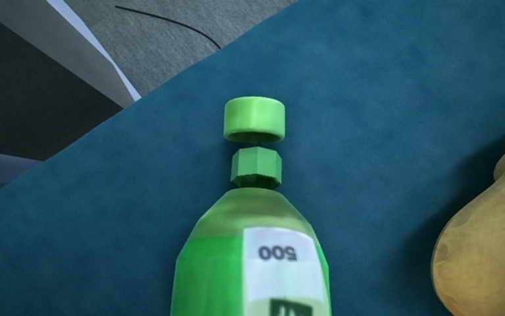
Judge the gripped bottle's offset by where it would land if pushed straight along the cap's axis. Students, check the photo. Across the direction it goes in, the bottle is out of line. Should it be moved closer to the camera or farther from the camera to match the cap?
Closer

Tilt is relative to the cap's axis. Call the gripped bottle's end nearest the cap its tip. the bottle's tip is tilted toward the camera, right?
no

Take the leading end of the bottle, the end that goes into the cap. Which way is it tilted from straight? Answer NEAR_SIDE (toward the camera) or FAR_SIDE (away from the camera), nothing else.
FAR_SIDE

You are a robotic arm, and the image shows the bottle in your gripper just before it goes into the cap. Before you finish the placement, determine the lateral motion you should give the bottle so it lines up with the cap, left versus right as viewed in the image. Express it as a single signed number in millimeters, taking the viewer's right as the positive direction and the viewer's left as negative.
-1.9 mm
